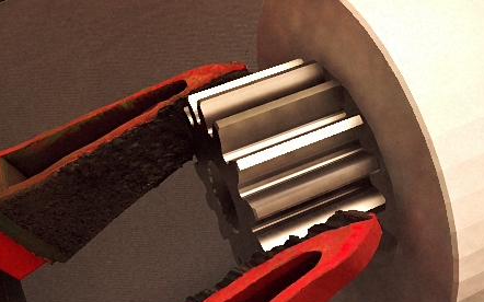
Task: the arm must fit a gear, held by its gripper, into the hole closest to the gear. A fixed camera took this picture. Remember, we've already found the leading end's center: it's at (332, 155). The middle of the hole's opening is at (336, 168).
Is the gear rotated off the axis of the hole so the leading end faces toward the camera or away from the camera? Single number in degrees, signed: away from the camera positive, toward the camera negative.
0.6

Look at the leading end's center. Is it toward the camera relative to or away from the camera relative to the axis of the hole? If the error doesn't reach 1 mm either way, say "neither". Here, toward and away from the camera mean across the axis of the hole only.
Toward

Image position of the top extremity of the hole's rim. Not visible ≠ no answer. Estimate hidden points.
(295, 65)

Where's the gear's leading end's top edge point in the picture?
(295, 61)

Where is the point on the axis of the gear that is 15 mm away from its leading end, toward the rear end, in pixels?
(269, 179)

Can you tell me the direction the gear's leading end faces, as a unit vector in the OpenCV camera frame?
[0.89, -0.37, 0.26]

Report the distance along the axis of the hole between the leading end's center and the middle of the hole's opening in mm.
1 mm

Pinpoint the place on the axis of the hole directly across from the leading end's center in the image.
(333, 169)

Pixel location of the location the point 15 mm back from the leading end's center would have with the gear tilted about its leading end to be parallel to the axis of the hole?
(269, 180)

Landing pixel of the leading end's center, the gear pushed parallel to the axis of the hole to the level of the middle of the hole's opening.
(335, 153)
